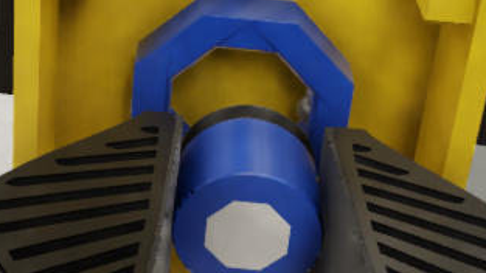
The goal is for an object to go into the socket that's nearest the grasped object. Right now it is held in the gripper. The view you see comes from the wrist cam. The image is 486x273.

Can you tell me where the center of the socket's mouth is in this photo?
(238, 114)

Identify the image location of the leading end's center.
(245, 154)

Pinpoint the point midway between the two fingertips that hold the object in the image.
(245, 201)

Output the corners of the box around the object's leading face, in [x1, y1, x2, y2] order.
[181, 99, 310, 206]

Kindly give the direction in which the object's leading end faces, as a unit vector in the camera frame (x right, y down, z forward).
[0.06, -0.37, 0.93]

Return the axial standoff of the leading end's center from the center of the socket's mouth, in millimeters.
4.4 mm

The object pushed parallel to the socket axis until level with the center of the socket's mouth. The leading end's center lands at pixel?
(245, 138)

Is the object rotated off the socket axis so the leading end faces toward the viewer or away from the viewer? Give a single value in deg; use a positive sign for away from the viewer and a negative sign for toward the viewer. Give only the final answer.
0

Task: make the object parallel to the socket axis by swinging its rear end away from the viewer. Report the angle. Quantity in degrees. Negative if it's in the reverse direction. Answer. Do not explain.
0

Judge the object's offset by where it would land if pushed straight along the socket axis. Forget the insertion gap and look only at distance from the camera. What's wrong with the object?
Too far from the camera.
